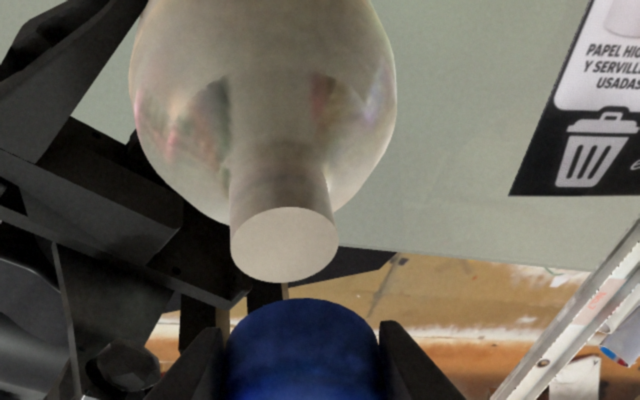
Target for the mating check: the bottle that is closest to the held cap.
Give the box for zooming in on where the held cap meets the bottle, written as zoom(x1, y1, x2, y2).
zoom(150, 30, 520, 400)
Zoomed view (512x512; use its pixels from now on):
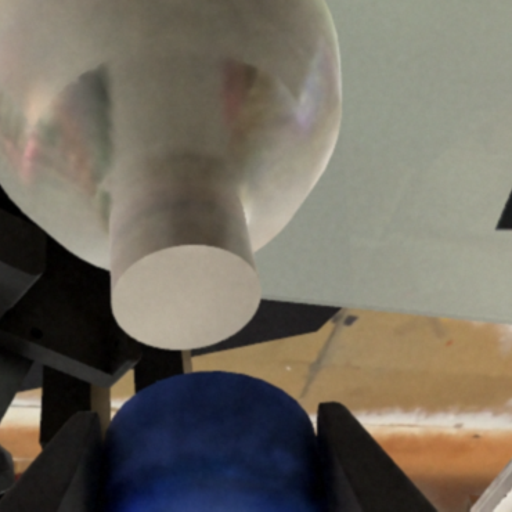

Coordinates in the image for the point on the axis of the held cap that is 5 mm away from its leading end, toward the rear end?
(211, 481)

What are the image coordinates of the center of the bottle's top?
(187, 300)

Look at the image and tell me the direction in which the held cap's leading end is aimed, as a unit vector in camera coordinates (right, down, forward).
[-0.04, -0.51, 0.86]

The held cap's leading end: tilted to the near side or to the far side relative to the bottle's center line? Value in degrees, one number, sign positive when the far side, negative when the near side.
11

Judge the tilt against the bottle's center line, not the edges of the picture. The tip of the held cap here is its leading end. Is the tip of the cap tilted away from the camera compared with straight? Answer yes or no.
yes

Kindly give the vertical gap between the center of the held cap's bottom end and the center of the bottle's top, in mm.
29.6

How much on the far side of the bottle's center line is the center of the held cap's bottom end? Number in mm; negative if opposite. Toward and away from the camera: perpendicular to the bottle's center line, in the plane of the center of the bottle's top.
-1.7

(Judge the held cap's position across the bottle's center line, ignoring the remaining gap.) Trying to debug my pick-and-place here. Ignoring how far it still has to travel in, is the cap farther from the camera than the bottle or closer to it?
Closer

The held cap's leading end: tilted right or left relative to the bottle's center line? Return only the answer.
Right

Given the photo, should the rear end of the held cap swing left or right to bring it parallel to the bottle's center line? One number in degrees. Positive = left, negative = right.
-5

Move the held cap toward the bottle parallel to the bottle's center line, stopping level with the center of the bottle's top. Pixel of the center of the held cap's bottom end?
(190, 292)

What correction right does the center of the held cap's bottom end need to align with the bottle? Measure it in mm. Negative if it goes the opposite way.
-0.7

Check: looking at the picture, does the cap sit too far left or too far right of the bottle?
Too far right

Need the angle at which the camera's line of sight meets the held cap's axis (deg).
46

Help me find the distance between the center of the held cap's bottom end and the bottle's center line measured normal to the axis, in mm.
1.8
